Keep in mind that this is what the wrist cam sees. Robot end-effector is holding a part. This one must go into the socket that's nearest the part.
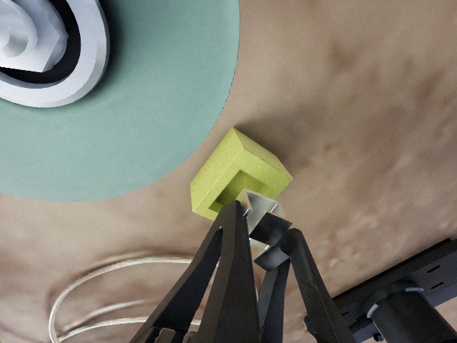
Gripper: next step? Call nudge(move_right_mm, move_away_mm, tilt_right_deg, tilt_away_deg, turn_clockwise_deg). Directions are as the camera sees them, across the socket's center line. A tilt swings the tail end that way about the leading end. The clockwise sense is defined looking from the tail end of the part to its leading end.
nudge(0.2, 0.6, 2, -1, 8)
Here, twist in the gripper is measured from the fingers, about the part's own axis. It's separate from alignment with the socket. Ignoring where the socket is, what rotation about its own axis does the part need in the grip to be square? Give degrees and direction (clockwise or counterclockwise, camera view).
7° clockwise
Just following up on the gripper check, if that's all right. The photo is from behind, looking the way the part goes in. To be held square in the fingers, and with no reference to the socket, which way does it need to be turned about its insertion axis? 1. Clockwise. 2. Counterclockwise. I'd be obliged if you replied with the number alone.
1
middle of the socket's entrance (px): [240, 198]
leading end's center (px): [246, 214]
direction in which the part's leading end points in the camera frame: [-0.14, -0.52, 0.84]
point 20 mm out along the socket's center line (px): [248, 219]
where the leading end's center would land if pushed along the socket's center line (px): [240, 197]
